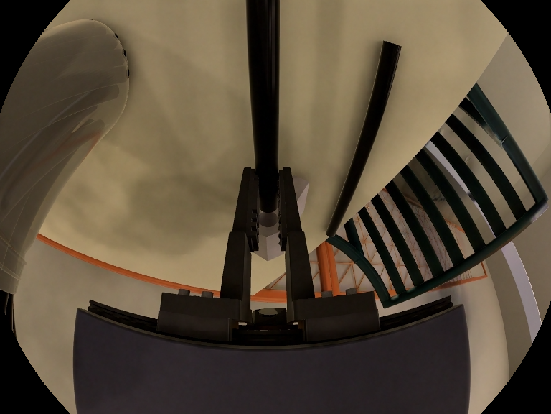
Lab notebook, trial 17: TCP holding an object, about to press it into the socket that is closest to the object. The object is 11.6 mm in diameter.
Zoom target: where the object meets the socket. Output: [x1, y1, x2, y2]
[210, 160, 320, 270]
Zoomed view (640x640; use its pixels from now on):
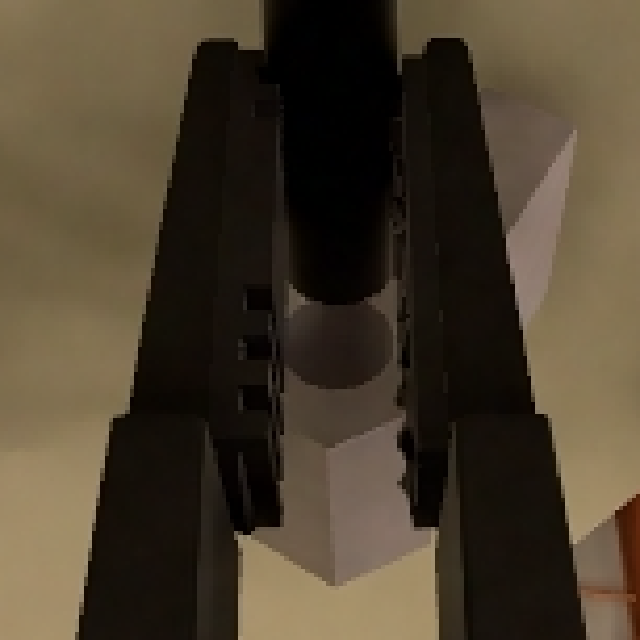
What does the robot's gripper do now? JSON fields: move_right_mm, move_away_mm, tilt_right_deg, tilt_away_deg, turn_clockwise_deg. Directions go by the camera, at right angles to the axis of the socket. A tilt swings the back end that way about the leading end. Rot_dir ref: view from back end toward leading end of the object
{"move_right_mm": -0.5, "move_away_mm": 4.1, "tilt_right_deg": 1, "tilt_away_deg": -2, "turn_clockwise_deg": 0}
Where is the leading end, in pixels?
(339, 262)
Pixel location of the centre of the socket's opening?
(336, 341)
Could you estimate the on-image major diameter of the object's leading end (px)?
114 px
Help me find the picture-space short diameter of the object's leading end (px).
84 px
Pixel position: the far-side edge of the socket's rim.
(335, 294)
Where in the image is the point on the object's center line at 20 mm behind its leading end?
(333, 112)
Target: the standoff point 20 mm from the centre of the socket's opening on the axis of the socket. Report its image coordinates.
(333, 228)
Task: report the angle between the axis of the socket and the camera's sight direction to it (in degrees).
35.5°
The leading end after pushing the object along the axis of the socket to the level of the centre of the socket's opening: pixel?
(342, 370)
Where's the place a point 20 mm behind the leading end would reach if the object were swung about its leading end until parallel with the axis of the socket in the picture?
(335, 117)
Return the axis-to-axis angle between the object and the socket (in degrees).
2.0°
